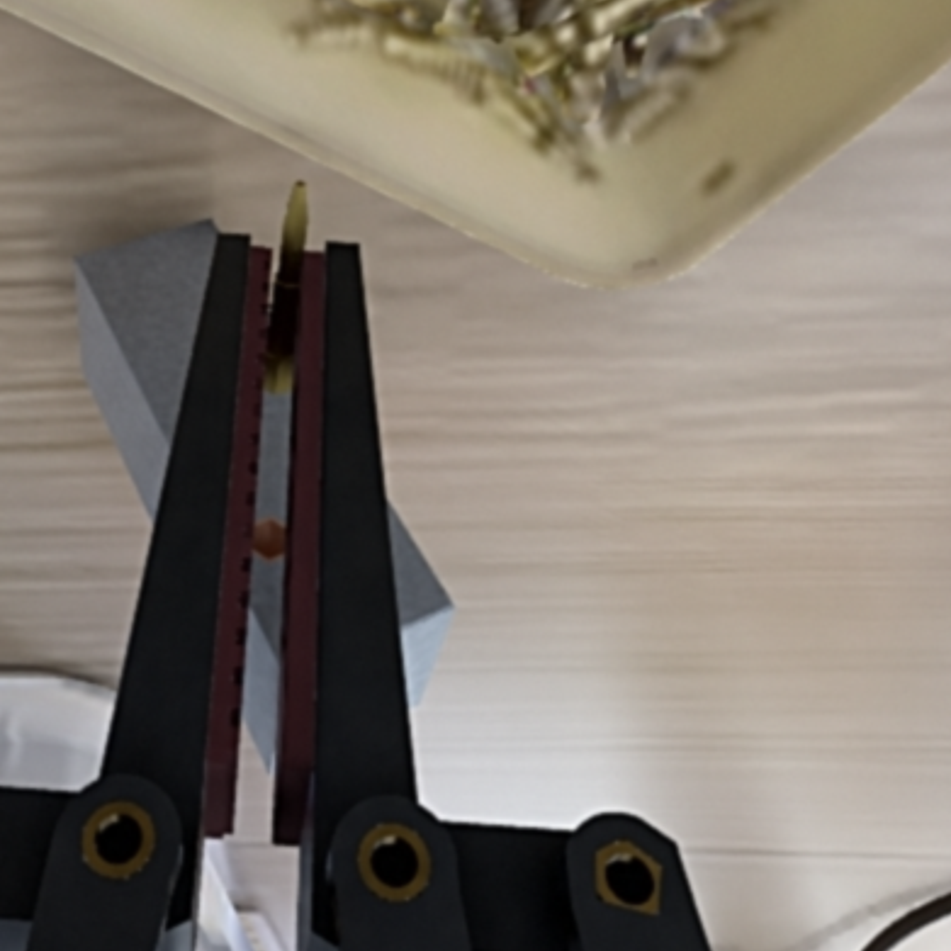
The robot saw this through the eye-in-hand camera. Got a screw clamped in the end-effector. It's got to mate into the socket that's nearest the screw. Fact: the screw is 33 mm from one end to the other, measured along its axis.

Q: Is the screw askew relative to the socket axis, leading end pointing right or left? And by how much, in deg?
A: 0°
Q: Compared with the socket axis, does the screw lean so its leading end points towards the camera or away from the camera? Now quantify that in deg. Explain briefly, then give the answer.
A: If it were straight, the screw would be seen about 38° from end-on
It's seen about 54° from end-on
Its back end leans 54 - 38 = 16° away from the camera, so its leading end points towards the camera
Final answer: Towards, 16°
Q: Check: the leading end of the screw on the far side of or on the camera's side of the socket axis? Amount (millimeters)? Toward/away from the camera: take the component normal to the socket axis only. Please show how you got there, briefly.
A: Leading end at [276, 382], socket at [270, 539]
Gap along the axis ≈ 31.7 mm
Pushed straight in, it lands at [262, 499]
Its miss has a component of 38.6 px away from the camera
Scale that way ≈ 5.29 px/mm
Offset = 38.6 / 5.29 = 7.3 mm
Final answer: Far side, 7.3 mm
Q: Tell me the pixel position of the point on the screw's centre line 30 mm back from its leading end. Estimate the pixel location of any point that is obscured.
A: [298, 203]
